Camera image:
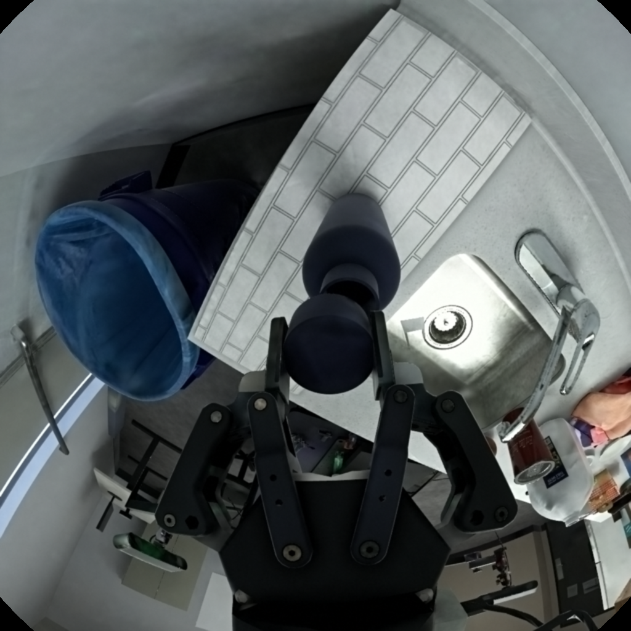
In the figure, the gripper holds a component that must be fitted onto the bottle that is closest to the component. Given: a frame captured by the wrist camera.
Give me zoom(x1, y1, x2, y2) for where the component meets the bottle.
zoom(250, 230, 400, 380)
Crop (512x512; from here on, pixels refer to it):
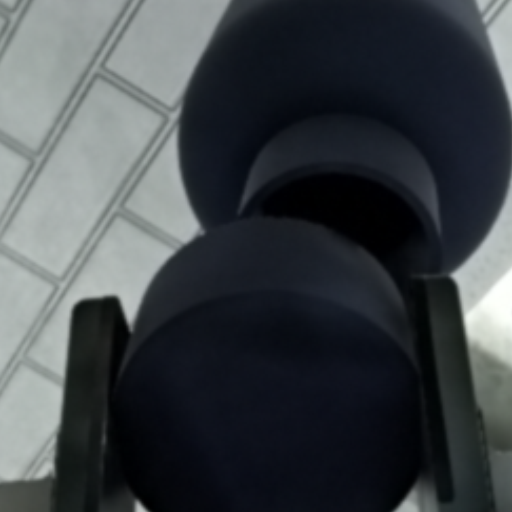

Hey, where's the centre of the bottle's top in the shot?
(335, 258)

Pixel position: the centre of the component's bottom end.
(272, 343)

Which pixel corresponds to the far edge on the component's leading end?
(258, 456)

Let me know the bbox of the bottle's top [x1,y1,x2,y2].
[231, 162, 440, 344]

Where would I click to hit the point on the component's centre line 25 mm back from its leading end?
(270, 431)

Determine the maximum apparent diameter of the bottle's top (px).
213 px

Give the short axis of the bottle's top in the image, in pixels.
182 px

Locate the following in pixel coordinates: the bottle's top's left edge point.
(229, 243)

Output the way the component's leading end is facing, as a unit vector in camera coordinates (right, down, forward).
[0.06, -0.42, 0.91]

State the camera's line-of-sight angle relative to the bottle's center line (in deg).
30°

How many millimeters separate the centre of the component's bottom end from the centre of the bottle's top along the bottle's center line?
23 mm

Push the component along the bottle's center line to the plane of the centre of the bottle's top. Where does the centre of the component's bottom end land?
(286, 268)

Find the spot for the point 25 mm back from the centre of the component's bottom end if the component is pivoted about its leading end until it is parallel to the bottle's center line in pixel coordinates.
(252, 448)

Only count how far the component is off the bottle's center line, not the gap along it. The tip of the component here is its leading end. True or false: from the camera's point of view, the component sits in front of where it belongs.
False

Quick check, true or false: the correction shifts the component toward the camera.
True

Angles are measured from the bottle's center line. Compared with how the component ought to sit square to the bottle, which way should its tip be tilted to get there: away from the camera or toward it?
Toward it

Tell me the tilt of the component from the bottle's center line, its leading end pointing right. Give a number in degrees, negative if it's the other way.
-5
